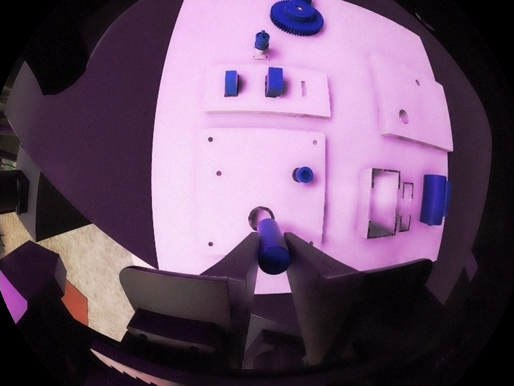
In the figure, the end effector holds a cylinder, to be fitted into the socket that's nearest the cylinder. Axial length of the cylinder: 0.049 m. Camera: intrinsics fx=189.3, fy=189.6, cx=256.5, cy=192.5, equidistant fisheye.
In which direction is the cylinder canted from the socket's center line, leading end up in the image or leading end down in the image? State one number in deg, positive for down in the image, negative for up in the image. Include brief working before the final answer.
Leading end at (268, 228)
30 mm back along its center line: (271, 245)
If it were straight, that would be at (274, 242)
The difference has a component of 3.0 px down in the image
At about 1.67 px/mm, that's 3.0 / 1.67 = 1.8 mm
Its rear end leans asin(1.8 / 30) = 3° that way, so its leading end points up in the image
Final answer: -3
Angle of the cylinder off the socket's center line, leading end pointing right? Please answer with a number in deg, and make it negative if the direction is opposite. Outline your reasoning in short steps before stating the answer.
Leading end at (268, 228)
30 mm back along its center line: (271, 245)
If it were straight, that would be at (274, 242)
The difference has a component of 2.3 px left
At about 1.78 px/mm, that's 2.3 / 1.78 = 1.3 mm
Its rear end leans asin(1.3 / 30) = 2° that way, so its leading end points right
Final answer: 2
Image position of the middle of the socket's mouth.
(261, 219)
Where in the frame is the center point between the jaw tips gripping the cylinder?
(268, 240)
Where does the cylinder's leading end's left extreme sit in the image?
(257, 228)
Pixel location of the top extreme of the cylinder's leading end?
(268, 218)
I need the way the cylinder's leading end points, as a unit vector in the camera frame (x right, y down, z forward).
[-0.01, -0.13, 0.99]
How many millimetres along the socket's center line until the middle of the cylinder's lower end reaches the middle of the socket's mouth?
Can't tell exactly when looking along the axis: probably 12 to 29 mm. A side view would settle it.
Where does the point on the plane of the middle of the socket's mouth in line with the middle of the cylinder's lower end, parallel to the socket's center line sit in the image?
(264, 220)
